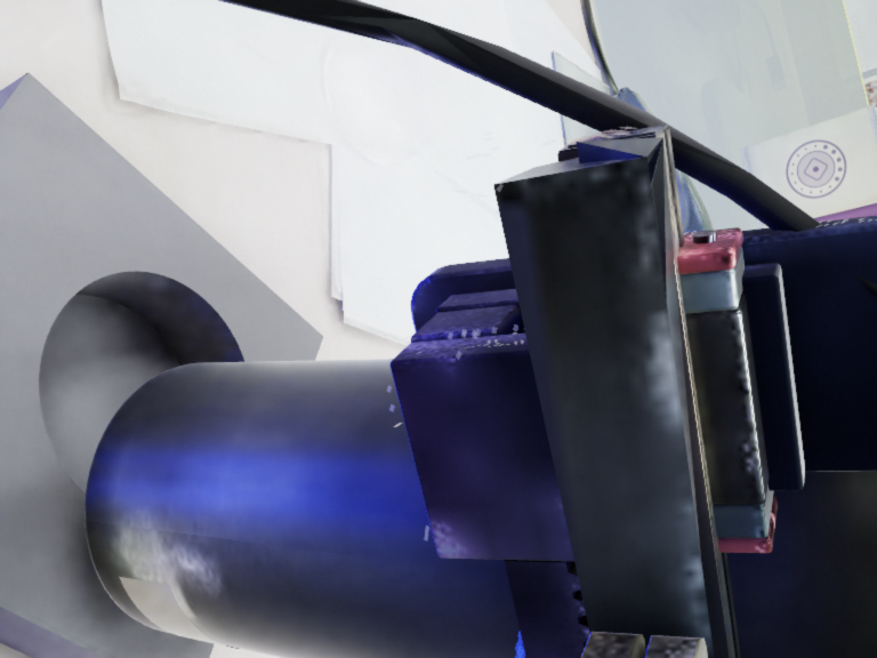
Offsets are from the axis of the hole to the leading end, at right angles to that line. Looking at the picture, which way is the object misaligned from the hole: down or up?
Down

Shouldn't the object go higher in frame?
Yes

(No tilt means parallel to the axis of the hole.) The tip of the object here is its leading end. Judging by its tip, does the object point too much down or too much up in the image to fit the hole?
up

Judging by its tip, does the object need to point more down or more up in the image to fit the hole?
down

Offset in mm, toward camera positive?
9.6 mm
